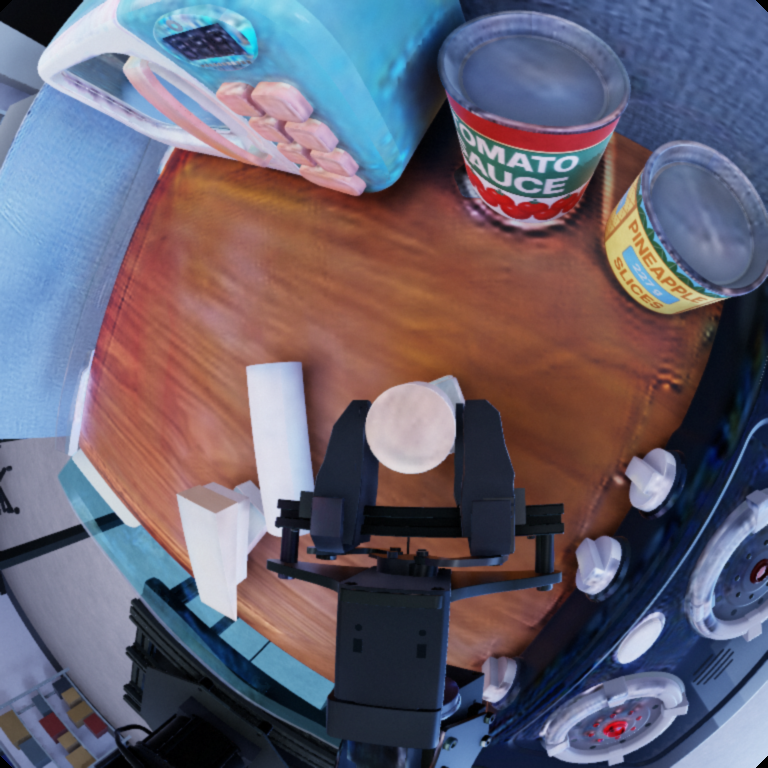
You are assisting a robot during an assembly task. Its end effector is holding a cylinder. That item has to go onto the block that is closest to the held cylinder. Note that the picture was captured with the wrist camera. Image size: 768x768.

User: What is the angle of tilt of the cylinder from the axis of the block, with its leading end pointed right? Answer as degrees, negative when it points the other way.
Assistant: -6

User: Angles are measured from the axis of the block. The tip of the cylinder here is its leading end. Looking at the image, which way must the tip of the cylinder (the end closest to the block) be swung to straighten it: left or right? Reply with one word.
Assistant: right

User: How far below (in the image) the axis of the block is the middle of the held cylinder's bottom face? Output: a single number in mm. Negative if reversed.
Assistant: -2.6

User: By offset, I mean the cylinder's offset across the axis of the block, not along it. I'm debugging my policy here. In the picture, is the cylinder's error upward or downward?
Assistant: Upward
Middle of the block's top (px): [430, 423]
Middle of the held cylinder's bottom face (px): [418, 418]
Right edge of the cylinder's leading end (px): [455, 419]
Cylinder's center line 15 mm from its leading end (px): [414, 423]
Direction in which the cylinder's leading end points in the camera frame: [0.18, -0.03, 0.98]
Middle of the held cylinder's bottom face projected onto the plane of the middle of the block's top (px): [420, 417]
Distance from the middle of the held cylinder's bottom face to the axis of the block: 5.0 mm
